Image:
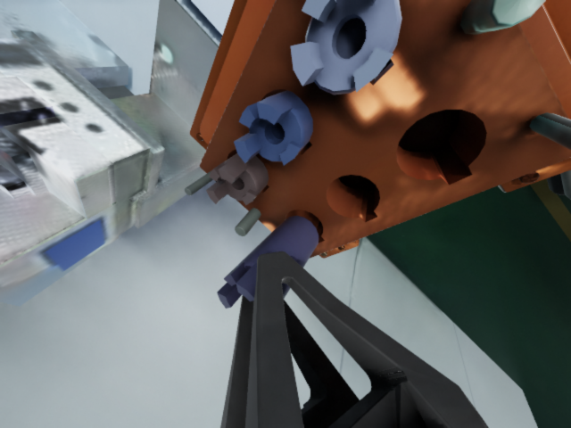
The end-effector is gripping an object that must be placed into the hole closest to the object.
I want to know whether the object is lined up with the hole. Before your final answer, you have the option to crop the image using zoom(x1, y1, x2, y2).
zoom(190, 170, 400, 380)
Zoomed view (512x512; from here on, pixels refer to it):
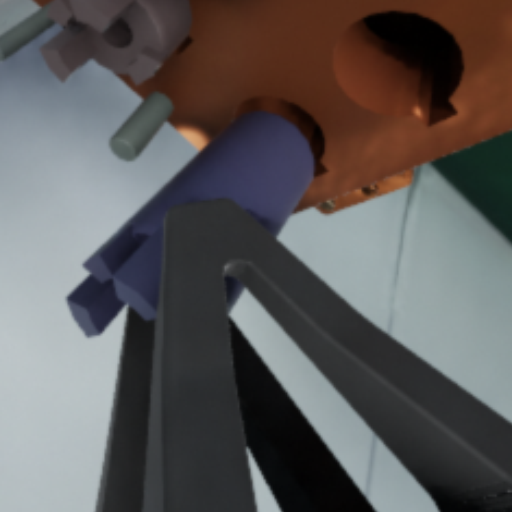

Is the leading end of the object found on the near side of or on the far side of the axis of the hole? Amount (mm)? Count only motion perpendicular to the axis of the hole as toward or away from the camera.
Near side, 0.5 mm

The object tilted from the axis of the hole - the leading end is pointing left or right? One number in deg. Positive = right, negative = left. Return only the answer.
9

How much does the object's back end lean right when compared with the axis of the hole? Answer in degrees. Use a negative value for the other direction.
-9

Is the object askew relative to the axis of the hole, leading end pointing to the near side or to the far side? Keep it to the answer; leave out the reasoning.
Far side

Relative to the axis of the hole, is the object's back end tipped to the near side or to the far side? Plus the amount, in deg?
Near side, 7°

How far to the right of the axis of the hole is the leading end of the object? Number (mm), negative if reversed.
-2.1

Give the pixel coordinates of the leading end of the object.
(267, 153)

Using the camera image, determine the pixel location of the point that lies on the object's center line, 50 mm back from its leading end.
(163, 280)

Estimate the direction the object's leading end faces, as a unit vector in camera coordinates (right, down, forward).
[0.48, -0.44, 0.76]

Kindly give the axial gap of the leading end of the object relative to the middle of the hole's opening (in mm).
7.6 mm

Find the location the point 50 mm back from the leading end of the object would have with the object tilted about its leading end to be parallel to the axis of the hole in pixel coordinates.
(191, 314)

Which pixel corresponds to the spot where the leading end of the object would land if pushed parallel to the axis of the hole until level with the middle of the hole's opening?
(276, 136)
